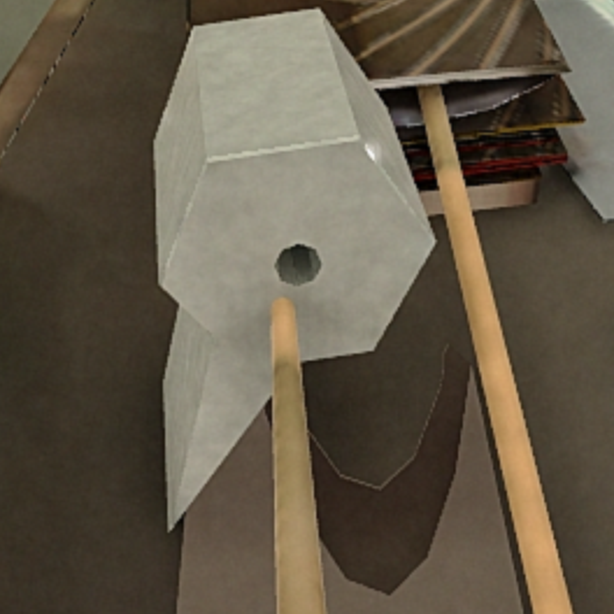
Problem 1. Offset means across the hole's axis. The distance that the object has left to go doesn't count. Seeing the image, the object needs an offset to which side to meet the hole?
The right

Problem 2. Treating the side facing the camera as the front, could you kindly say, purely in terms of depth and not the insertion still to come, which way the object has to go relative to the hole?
Toward the front

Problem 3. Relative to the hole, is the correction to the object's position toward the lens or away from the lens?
Toward the lens

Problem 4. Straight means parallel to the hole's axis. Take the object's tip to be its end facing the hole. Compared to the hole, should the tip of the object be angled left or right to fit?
Left.

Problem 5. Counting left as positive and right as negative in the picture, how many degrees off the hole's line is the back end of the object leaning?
4°

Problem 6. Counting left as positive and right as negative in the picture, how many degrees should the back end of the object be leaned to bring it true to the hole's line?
-4°
